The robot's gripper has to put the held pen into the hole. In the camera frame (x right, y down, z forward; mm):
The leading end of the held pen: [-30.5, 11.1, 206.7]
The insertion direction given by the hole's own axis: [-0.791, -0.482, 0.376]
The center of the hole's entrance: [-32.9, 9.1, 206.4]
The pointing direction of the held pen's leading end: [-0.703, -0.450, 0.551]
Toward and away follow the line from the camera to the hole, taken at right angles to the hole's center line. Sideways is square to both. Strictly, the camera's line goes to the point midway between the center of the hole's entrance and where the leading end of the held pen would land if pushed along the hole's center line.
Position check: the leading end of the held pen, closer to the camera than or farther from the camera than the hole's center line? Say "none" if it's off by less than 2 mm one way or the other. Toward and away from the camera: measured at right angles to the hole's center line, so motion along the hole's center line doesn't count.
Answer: none
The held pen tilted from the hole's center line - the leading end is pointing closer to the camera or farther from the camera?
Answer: Farther
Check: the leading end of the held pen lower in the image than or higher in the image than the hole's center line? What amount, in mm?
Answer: Lower, 0.3 mm
